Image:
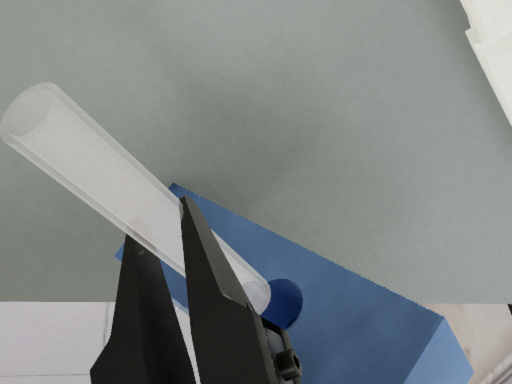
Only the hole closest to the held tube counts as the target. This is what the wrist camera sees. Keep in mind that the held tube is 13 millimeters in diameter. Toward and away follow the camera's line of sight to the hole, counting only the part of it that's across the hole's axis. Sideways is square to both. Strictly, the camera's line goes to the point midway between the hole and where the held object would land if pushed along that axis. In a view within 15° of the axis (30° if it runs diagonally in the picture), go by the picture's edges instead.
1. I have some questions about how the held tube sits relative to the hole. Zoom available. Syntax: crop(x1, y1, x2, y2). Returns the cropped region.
crop(190, 250, 310, 370)
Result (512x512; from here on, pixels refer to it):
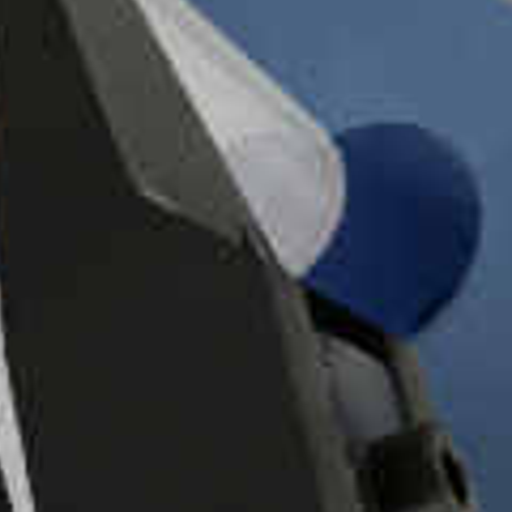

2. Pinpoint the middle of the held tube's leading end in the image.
(255, 201)

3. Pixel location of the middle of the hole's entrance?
(363, 236)

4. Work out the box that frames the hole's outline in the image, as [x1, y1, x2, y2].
[250, 121, 480, 358]

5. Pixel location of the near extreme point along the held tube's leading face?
(315, 261)

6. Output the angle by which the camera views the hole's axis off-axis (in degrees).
36

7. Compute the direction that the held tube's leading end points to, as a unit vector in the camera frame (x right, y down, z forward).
[0.42, 0.49, 0.76]

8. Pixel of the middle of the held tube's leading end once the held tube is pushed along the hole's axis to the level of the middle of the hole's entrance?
(331, 275)

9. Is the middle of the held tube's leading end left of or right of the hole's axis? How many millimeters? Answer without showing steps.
3.4 mm left

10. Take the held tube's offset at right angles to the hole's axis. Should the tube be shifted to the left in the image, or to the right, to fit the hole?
It should be shifted to the right.

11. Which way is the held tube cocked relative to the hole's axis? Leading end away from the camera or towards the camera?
Away

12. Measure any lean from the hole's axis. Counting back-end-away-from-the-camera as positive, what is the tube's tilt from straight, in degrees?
-5 degrees

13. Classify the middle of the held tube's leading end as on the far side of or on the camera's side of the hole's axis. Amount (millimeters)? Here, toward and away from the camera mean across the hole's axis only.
0.3 mm to the camera's side

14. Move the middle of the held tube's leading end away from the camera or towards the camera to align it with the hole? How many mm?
0.3 mm away

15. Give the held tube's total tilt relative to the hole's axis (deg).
5
